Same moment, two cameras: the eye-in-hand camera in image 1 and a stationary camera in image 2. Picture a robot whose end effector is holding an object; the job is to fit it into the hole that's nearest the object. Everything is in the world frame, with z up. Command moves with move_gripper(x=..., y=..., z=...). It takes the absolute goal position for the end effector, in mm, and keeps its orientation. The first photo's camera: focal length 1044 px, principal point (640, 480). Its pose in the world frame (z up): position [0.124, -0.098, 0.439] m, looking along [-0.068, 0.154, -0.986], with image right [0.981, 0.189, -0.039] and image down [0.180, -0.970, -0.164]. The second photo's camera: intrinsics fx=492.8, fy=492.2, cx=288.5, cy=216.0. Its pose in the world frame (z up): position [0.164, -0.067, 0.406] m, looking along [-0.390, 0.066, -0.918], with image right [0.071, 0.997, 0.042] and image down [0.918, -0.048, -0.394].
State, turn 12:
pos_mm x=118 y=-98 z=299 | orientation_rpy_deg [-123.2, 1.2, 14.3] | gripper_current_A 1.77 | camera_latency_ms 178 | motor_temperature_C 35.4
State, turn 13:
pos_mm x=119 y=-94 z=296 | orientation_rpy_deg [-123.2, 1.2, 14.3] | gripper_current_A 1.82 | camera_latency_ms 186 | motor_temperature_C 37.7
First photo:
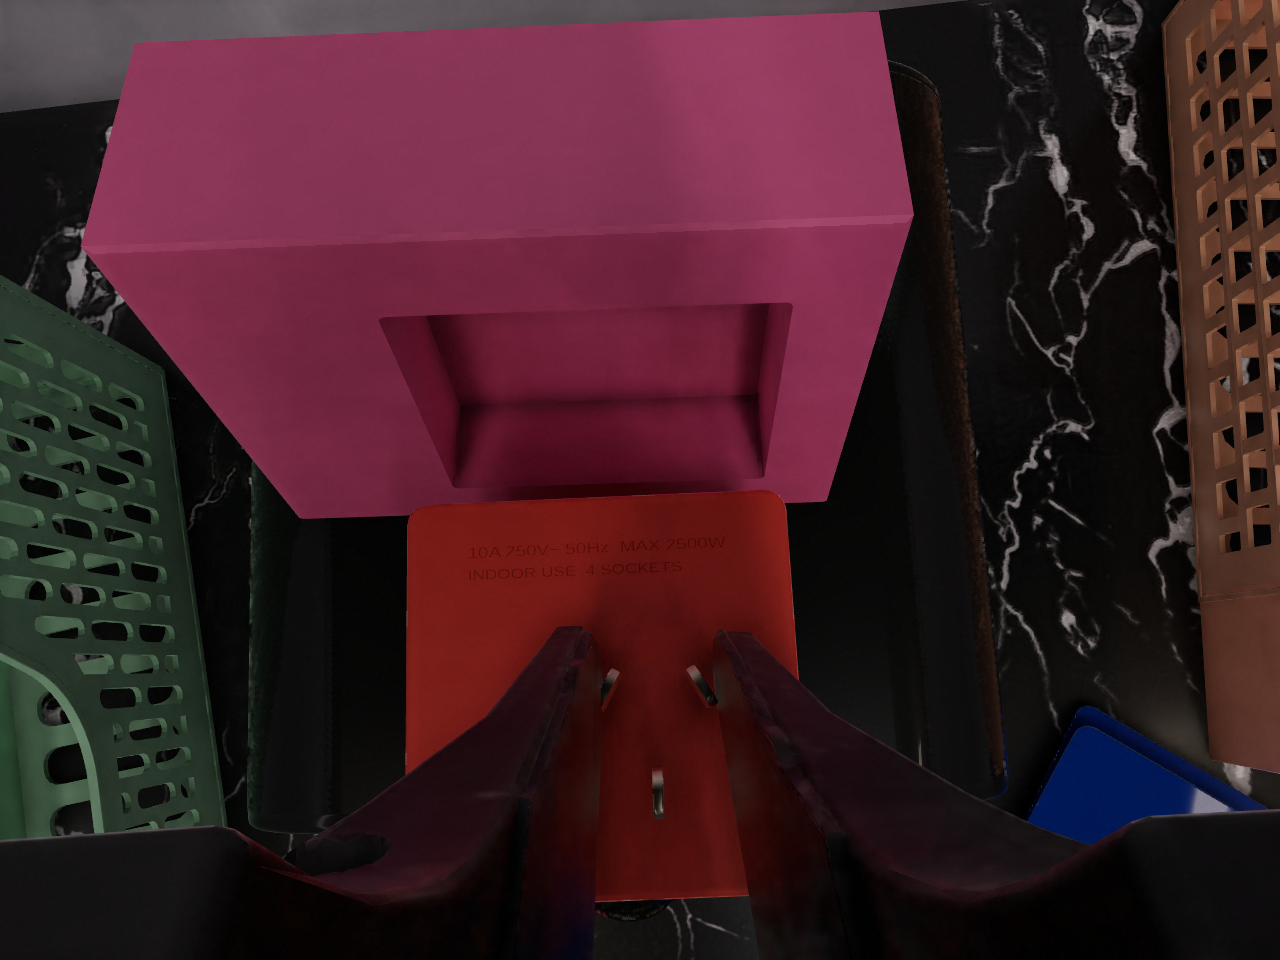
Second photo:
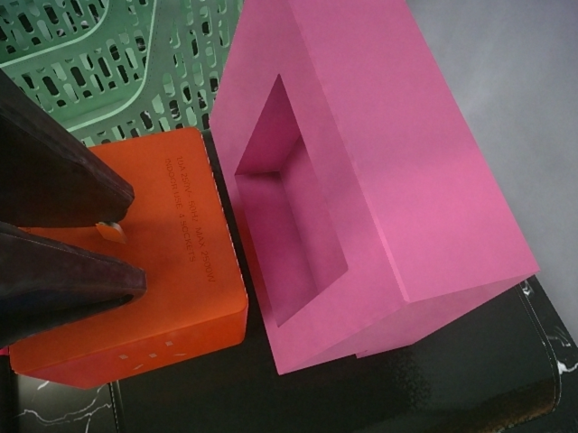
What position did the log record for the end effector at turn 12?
x=118 y=-98 z=299
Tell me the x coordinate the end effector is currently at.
119
